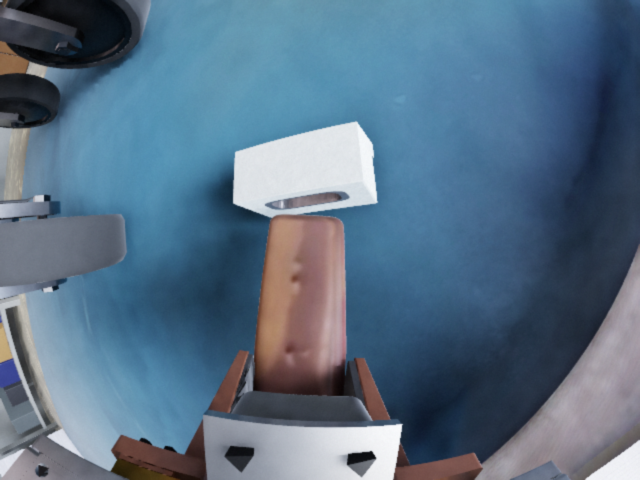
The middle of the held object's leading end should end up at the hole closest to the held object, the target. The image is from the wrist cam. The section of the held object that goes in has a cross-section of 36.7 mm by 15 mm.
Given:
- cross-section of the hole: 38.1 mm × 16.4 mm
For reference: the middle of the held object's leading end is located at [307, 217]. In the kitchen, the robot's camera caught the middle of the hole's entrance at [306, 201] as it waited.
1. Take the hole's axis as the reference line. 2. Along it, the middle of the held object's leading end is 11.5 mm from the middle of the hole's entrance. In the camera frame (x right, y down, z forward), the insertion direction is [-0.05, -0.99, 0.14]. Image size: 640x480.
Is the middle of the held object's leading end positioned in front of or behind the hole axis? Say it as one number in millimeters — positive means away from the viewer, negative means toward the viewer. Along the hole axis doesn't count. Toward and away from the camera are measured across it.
-11.2
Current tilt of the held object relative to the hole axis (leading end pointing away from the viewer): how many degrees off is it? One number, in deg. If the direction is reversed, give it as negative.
+7
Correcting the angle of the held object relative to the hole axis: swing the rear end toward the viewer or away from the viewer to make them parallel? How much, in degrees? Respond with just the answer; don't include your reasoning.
away, 7°
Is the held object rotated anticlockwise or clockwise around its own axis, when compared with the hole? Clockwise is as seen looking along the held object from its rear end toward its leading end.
clockwise
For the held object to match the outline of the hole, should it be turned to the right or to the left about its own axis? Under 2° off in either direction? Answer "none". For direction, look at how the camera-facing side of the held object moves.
left
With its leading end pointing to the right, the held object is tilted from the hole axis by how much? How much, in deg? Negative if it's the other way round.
+6
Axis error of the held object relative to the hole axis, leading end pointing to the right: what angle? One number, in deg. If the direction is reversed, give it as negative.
+6
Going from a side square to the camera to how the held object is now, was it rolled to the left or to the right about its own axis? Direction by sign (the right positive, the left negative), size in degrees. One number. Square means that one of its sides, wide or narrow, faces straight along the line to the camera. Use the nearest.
-1
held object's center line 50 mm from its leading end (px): [301, 322]
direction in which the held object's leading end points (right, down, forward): [0.05, -0.96, 0.27]
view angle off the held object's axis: 70°
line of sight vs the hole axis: 74°
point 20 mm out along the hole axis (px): [308, 238]
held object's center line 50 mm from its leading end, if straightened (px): [312, 321]
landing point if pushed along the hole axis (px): [306, 194]
